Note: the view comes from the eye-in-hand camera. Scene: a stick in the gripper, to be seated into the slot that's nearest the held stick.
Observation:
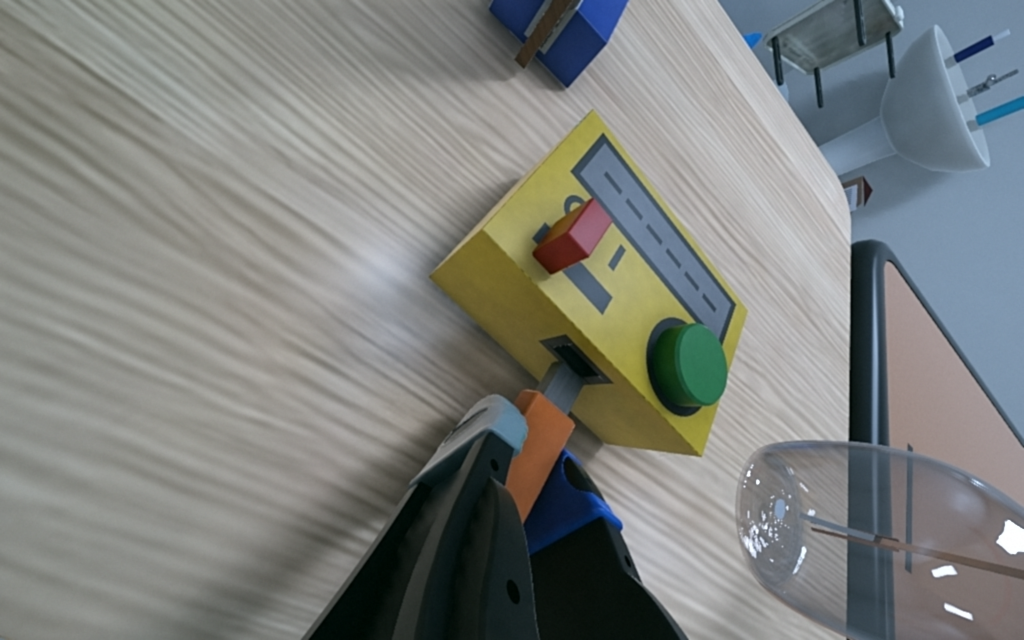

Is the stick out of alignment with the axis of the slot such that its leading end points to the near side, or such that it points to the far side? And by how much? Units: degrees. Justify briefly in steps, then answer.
Leading end at [569, 370]
30 mm back along its center line: [525, 448]
If it were straight, that would be at [525, 447]
The difference has a component of 2.3 px to the far side
At about 0.76 px/mm, that's 2.3 / 0.76 = 3.0 mm
Its tail end leans asin(3.0 / 30) = 6° that way, so its leading end points to the near side
Answer: Near side, 6 degrees

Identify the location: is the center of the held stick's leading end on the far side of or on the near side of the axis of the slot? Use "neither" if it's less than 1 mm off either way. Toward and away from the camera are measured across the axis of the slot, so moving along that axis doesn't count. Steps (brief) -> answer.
Leading end at [569, 370], slot at [575, 361]
Gap along the axis ≈ 0.9 mm
Pushed straight in, it lands at [570, 368]
Its miss has a component of 8.4 px to the far side
Scale that way ≈ 1.35 px/mm
Offset = 8.4 / 1.35 = 6.2 mm
Answer: Far side

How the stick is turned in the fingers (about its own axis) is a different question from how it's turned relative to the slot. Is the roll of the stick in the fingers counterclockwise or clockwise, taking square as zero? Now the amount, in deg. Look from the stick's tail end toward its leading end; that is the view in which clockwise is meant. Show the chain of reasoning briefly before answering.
Across its leading end, its midline runs from [558, 359] to [580, 381]
Square in the fingers, that would run from [557, 359] to [580, 381]
So it's rolled about 0°
Answer: 0 degrees

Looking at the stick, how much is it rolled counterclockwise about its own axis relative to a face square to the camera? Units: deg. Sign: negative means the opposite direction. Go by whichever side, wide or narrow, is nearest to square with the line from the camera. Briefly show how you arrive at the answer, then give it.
Across its leading end, its midline runs from [558, 359] to [580, 381]
Square to the camera, that would run from [553, 361] to [585, 380]
So it's rolled about 35° clockwise
Answer: -35

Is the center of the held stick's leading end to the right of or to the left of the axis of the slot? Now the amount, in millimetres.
Left, 0.1 mm

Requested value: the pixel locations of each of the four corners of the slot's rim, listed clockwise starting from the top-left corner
[553, 348], [568, 345], [597, 374], [581, 376]

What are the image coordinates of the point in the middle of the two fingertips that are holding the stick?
[516, 429]

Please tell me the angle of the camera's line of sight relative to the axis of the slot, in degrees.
62 degrees

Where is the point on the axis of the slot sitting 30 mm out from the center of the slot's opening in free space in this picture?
[530, 440]

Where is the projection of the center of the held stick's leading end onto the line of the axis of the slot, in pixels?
[574, 363]
